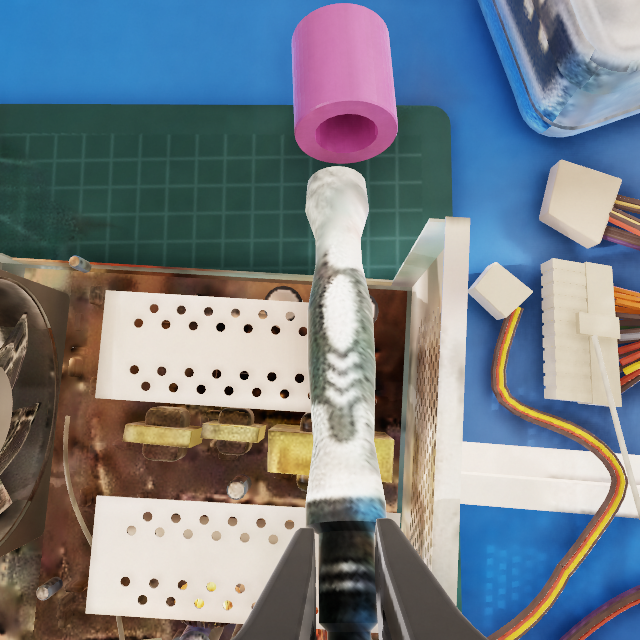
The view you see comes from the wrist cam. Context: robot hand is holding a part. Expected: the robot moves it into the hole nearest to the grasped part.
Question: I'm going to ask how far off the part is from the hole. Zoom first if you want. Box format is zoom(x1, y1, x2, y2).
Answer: zoom(190, 10, 560, 380)
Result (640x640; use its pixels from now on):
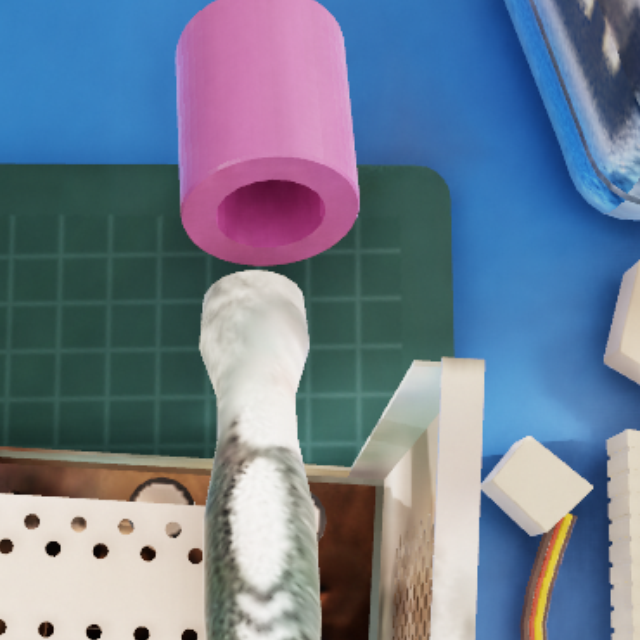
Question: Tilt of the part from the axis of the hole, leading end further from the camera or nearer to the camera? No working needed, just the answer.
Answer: further
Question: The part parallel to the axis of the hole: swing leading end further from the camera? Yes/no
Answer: no
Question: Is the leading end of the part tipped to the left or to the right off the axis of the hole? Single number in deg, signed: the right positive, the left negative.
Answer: 1
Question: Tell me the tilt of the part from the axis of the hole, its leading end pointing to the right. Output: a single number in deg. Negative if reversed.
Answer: 1
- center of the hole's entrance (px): [270, 215]
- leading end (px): [253, 300]
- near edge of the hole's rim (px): [268, 179]
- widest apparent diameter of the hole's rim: 110 px
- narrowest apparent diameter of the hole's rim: 67 px
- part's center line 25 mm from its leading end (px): [256, 445]
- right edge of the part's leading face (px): [304, 297]
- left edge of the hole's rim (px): [215, 219]
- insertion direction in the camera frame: [-0.04, -0.94, 0.33]
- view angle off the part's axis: 51°
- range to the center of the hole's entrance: 16.7 cm
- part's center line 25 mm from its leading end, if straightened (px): [262, 455]
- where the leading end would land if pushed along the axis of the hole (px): [248, 217]
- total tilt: 7°
